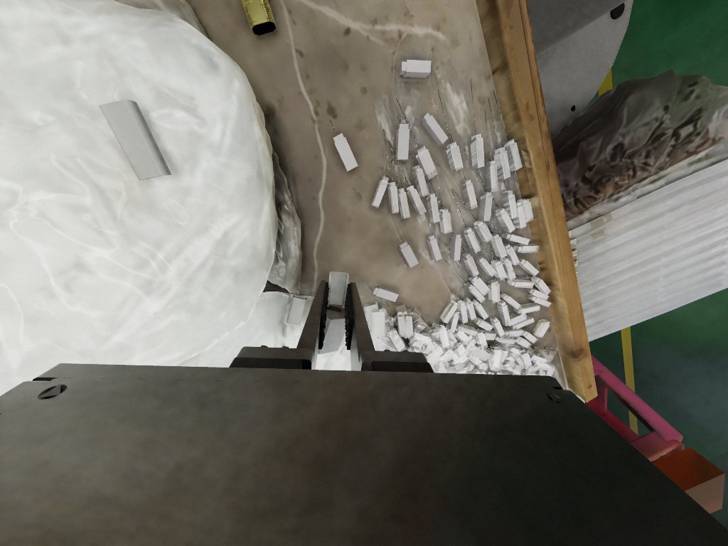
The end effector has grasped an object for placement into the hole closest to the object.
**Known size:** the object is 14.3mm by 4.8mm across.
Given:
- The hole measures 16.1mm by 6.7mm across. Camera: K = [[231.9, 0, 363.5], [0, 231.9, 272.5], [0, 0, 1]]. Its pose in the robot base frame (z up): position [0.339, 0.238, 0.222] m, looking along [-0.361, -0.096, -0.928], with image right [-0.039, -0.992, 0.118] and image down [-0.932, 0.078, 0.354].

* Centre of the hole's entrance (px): x=331, y=307
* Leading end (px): x=335, y=305
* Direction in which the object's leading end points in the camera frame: [-0.15, 0.81, 0.57]
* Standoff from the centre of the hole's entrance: 4.7 mm
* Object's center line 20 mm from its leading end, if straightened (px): x=343, y=283
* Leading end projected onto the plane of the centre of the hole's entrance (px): x=334, y=310
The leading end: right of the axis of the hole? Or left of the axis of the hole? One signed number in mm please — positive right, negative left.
2.9
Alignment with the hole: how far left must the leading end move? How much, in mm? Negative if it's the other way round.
2.9
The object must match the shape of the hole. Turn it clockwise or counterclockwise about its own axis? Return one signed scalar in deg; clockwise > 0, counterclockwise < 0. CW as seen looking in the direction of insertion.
0
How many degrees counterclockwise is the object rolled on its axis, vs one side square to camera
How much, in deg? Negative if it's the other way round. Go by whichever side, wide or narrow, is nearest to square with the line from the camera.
2
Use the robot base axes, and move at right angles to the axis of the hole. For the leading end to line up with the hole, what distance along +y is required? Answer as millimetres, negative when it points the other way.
2.3
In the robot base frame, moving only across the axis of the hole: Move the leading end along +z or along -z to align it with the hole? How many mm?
2.6 mm -z
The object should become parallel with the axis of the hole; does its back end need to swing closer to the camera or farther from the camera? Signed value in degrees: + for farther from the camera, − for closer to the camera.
17
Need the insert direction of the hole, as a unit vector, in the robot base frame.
[-0.93, 0.37, 0.00]
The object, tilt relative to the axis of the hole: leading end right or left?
Right
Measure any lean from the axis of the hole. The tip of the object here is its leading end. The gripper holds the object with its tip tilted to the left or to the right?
The tip is tilted to the right.
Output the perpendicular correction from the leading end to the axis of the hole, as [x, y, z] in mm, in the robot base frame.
[0.9, 2.3, -2.6]
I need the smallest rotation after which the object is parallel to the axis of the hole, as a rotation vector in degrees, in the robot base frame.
[6, 14, -12]
